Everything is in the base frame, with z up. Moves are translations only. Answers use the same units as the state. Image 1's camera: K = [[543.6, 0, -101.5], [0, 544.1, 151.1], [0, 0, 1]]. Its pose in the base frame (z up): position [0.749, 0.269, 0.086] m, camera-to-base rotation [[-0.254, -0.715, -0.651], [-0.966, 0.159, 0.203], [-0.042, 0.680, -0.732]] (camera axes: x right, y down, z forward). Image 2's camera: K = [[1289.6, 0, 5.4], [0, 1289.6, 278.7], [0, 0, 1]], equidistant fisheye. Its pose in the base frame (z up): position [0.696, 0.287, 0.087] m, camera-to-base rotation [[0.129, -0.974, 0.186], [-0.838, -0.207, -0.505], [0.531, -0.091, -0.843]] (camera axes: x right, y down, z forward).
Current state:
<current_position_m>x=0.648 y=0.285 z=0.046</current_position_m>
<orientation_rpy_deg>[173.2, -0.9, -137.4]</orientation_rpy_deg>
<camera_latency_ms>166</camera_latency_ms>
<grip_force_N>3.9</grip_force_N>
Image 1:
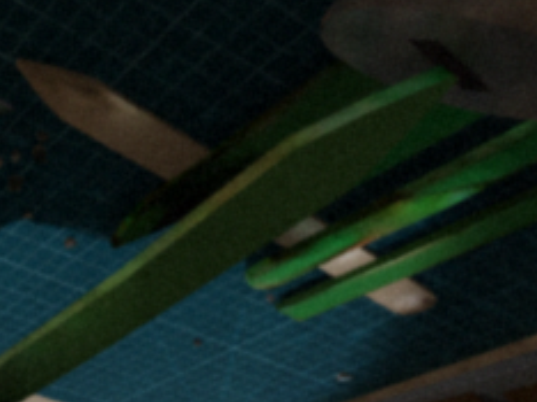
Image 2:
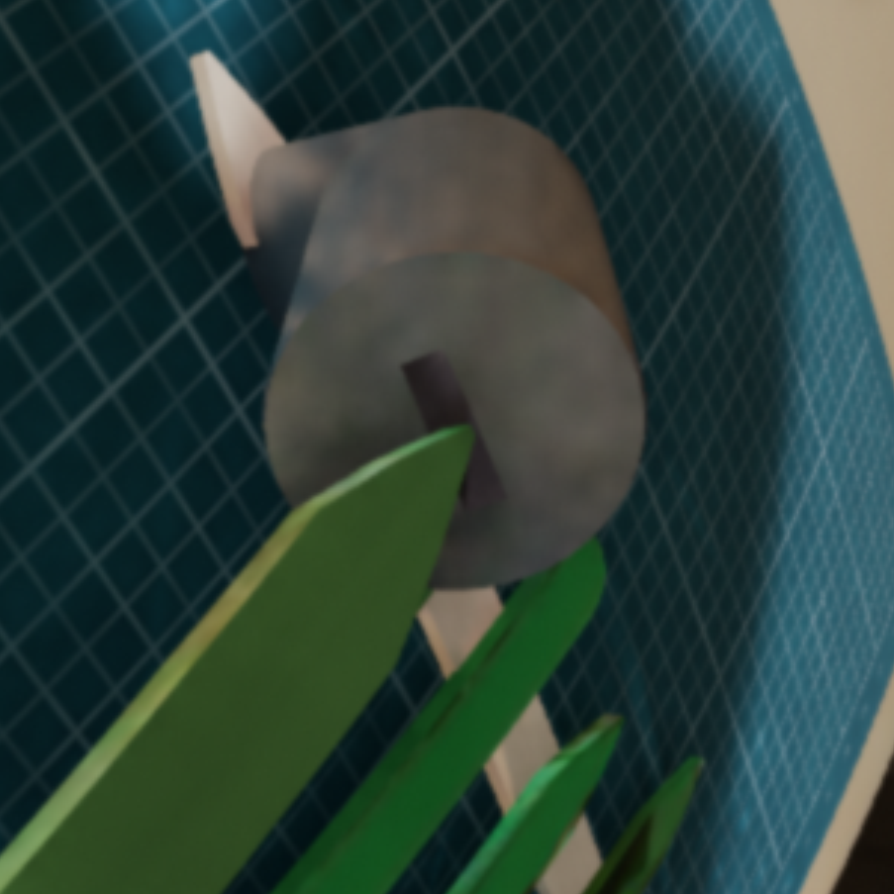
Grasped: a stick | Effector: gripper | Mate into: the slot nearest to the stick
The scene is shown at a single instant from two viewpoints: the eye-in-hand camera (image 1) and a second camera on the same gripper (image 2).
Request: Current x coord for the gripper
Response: 0.648

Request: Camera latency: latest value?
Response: 166 ms
